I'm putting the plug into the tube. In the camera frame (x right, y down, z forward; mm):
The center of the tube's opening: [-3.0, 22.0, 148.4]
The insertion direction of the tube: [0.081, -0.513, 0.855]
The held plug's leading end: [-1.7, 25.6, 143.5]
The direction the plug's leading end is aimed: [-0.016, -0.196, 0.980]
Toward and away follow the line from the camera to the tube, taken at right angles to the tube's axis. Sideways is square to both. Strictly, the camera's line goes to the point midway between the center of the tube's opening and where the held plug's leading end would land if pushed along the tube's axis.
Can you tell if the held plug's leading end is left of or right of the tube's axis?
right
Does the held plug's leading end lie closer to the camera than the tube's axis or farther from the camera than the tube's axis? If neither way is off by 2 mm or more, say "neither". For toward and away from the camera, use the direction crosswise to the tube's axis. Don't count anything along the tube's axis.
neither
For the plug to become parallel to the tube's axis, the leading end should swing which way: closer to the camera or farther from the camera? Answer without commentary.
closer
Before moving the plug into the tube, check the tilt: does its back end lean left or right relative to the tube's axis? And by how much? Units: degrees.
3 degrees right
